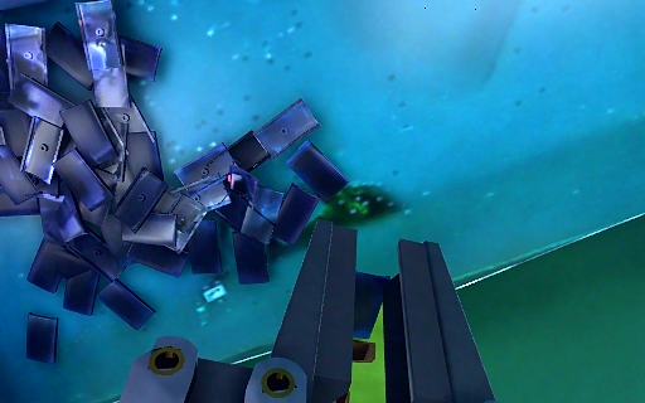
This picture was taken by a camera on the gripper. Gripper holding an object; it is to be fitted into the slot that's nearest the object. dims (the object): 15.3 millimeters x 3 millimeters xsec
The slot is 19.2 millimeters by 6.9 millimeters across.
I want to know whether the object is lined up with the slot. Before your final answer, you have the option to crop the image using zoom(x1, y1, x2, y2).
zoom(280, 250, 410, 380)
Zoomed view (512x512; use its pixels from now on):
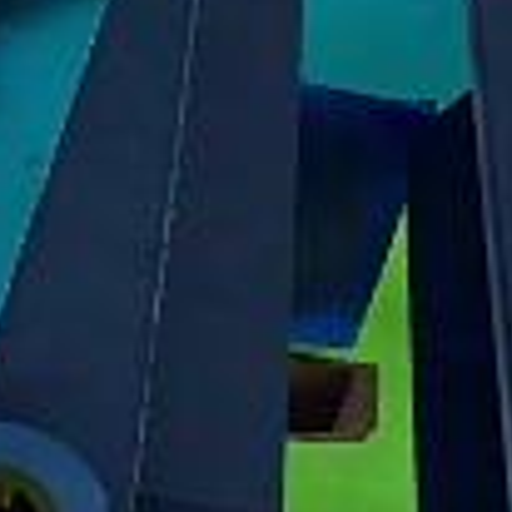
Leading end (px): (268, 329)
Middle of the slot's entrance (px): (245, 388)
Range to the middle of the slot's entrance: 16.3 cm
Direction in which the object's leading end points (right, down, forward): [-0.19, 0.84, 0.51]
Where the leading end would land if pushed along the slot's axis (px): (262, 348)
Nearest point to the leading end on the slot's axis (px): (251, 369)
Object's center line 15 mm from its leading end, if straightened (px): (295, 234)
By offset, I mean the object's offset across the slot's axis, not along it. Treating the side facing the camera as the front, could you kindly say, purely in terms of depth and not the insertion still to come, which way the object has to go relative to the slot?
Toward the front
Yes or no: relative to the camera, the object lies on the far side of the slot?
Yes
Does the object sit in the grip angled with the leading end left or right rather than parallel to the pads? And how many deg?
1 degree left
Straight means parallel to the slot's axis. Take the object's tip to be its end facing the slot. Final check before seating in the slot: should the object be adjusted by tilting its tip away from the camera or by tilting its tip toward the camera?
It should be adjusted by tilting its tip 13° away from the camera.
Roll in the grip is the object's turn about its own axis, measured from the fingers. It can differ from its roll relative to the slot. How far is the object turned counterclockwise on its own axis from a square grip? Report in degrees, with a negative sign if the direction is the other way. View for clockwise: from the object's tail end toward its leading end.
0
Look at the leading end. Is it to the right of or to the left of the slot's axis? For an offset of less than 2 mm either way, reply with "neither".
neither
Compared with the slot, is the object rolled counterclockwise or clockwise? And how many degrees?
1 degree clockwise
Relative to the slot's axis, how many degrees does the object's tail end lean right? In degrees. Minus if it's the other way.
1
